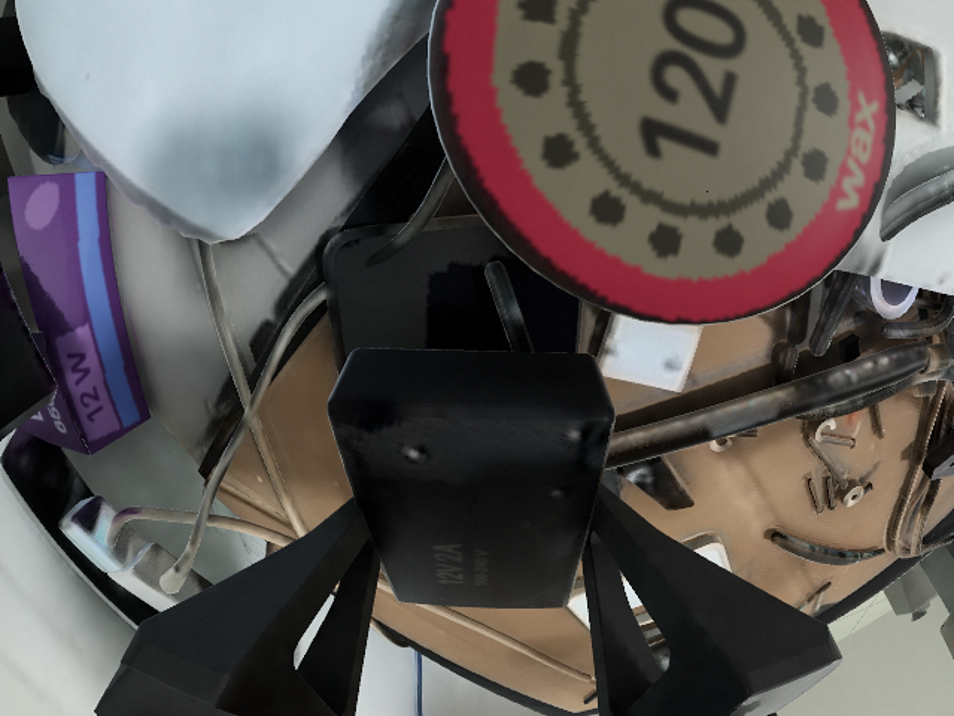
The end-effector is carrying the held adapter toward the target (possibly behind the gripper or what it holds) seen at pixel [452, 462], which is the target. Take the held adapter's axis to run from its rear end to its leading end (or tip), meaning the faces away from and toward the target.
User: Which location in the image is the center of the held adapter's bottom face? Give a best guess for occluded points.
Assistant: (484, 487)
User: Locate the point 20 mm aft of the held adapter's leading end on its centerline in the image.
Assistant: (483, 548)
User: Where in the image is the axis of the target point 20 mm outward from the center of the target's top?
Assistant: (440, 502)
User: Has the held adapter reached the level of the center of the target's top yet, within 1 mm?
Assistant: no
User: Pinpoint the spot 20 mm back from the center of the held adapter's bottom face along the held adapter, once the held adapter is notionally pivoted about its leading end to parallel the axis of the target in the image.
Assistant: (474, 539)
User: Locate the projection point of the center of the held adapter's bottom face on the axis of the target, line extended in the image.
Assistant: (439, 508)
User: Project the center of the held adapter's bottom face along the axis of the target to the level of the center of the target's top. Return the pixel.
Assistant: (492, 441)
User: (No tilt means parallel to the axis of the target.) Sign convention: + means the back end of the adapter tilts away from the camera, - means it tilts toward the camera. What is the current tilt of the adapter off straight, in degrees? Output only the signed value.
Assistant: +9
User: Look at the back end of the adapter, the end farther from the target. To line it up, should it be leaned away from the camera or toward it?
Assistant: Toward it
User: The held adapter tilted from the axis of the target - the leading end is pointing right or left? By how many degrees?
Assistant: left, 8°
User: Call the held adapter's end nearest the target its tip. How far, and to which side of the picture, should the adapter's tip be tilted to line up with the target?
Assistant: 8° to the right
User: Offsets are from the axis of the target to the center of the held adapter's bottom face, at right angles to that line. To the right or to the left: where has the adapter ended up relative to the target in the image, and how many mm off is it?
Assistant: To the right, 11 mm
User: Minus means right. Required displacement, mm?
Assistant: 11 mm
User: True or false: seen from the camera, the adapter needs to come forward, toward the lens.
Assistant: False
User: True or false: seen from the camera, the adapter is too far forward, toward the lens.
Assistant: True
